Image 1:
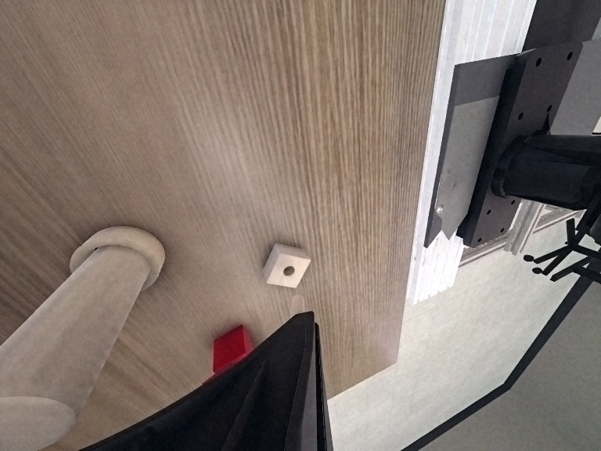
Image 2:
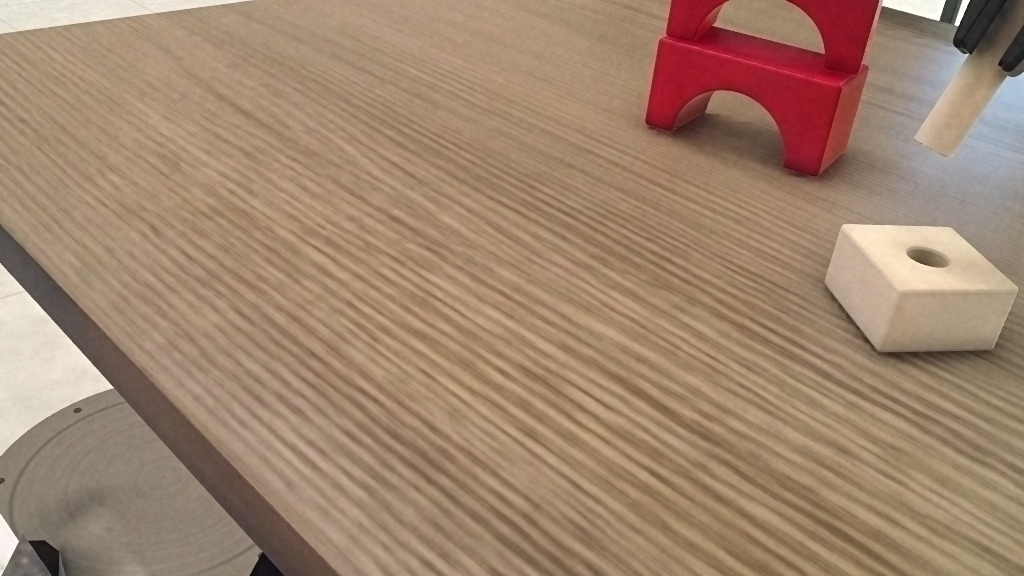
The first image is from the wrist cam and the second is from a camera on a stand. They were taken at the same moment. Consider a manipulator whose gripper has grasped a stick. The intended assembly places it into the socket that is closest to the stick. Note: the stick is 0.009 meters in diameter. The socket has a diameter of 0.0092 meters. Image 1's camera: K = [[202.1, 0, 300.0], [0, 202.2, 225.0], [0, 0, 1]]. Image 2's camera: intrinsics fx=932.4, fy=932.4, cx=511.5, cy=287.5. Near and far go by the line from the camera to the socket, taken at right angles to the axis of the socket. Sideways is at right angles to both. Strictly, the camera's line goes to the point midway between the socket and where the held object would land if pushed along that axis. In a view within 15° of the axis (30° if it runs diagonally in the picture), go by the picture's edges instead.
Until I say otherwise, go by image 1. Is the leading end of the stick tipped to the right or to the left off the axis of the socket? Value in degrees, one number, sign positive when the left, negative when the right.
-18
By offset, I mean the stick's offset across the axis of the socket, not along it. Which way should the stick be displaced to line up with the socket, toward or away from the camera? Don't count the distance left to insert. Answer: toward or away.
toward
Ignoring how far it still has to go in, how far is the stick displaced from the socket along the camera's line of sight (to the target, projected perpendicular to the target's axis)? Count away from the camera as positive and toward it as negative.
+7.4 mm
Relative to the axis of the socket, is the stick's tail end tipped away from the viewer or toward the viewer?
Toward
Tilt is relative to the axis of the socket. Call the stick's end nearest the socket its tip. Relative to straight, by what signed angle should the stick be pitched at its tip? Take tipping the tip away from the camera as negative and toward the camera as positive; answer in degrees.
+12°
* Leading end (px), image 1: (298, 299)
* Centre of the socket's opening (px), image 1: (289, 271)
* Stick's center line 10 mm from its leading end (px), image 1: (297, 309)
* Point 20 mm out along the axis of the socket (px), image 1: (296, 288)
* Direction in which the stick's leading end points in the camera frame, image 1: [0.02, -0.36, 0.93]
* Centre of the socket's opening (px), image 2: (928, 255)
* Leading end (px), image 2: (931, 149)
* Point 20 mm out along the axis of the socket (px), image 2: (958, 175)
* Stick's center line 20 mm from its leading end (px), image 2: (987, 66)
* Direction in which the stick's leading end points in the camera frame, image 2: [-0.42, 0.83, 0.37]
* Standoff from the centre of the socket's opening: 23.0 mm
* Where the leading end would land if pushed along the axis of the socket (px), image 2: (900, 240)
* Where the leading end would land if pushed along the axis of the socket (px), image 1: (289, 278)
